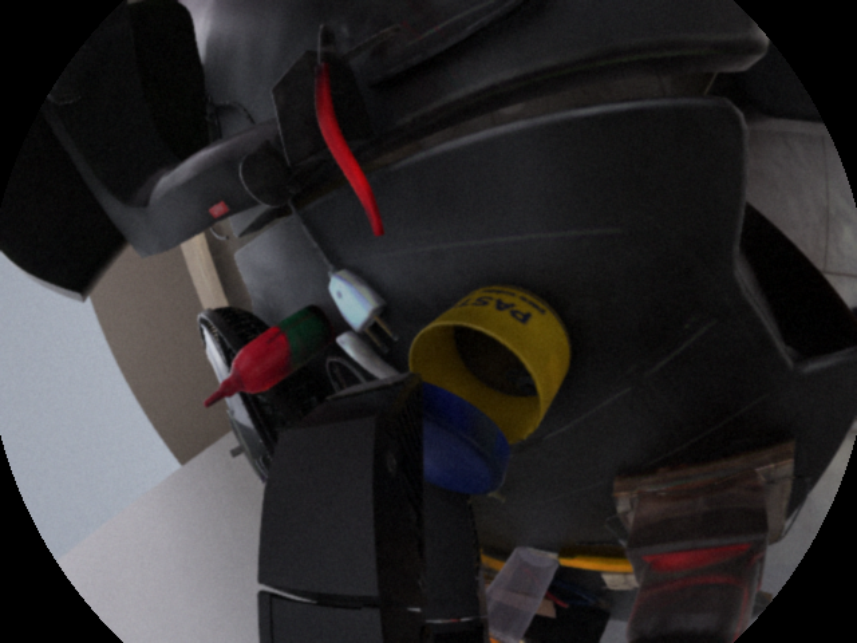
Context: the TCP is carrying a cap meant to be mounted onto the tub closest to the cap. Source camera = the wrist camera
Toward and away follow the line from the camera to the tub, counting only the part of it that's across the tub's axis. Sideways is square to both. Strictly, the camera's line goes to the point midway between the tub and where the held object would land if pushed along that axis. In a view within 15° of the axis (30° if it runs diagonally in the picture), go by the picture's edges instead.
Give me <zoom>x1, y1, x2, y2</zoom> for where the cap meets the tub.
<zoom>350, 230, 640, 520</zoom>
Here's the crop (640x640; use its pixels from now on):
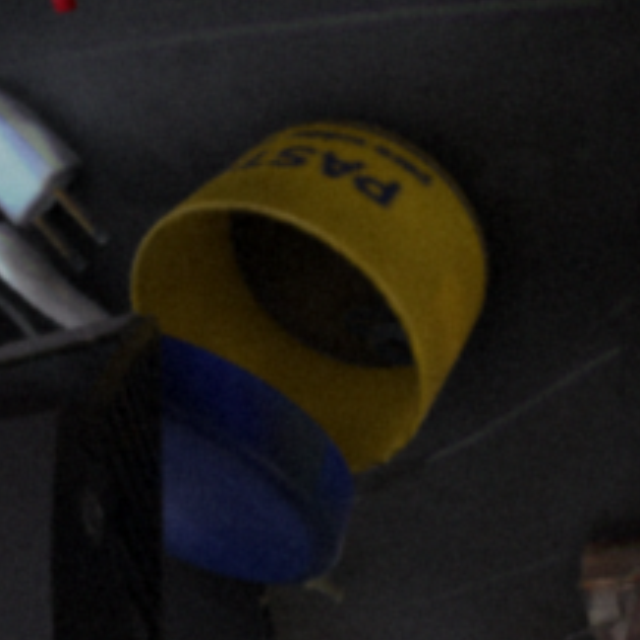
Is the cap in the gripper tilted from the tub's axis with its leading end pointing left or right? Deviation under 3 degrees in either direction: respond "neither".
left
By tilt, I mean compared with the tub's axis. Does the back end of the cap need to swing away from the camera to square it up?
No
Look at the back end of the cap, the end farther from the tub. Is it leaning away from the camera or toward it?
Away
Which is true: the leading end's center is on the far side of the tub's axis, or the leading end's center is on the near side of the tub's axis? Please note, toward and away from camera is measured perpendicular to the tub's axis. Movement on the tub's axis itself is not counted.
far side
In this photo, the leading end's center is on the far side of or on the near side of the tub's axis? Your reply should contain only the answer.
far side
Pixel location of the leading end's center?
[193, 441]
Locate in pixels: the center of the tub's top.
[263, 355]
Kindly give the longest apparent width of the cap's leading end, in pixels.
340
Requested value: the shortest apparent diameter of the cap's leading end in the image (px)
150
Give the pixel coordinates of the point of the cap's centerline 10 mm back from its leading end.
[169, 481]
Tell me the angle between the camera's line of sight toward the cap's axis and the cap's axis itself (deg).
65
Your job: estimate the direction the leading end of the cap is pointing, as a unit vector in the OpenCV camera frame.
[0.46, -0.59, 0.66]
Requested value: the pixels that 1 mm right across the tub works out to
5.2
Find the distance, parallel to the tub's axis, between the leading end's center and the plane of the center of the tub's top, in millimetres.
14.8 mm
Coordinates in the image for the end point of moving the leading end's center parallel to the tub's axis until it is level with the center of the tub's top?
[232, 394]
